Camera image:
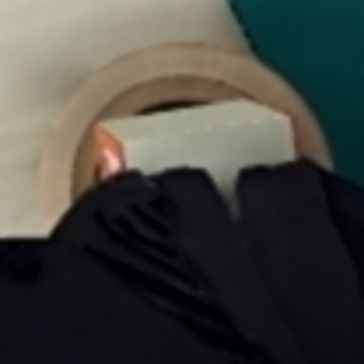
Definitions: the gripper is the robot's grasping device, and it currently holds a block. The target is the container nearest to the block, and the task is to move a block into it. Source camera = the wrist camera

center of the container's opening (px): (182, 185)
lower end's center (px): (181, 184)
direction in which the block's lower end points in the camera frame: [-0.01, -0.09, 1.00]

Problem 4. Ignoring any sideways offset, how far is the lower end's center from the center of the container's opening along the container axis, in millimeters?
Hard to tell when looking along the axis: about 0 to 17 mm. A side view would settle it.
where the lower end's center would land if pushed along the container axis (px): (182, 185)
